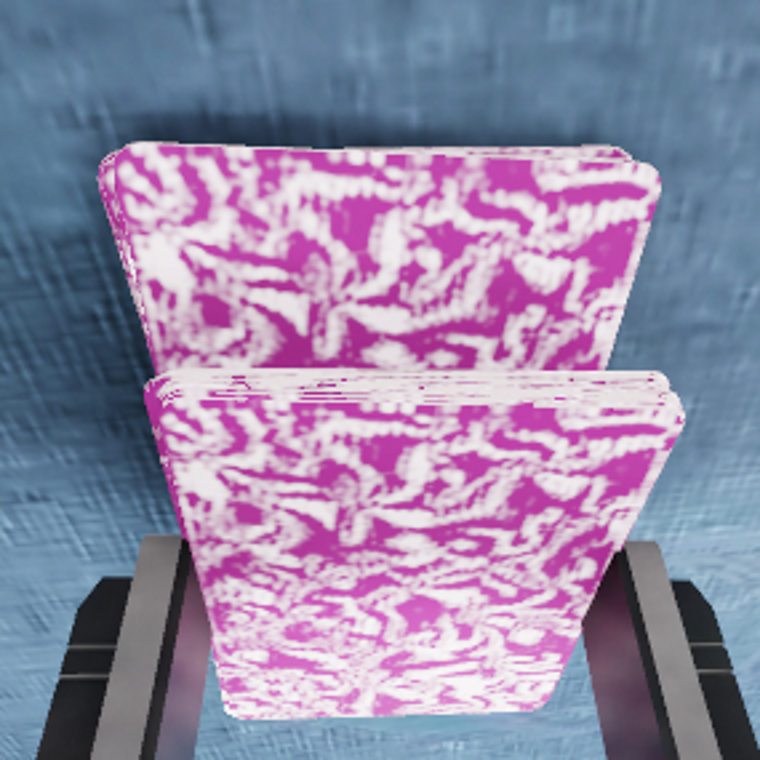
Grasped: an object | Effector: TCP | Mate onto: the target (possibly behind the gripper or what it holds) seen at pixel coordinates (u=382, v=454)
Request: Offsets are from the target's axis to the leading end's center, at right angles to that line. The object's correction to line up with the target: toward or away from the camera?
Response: Toward
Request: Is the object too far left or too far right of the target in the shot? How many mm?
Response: Right, 2 mm
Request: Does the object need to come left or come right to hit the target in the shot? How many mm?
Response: Left, 2 mm
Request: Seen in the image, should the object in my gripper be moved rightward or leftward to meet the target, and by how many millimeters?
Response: Leftward, 2 mm
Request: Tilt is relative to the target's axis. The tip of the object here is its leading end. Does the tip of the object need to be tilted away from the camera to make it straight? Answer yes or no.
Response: yes
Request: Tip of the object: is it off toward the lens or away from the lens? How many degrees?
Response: Toward the lens, 4°
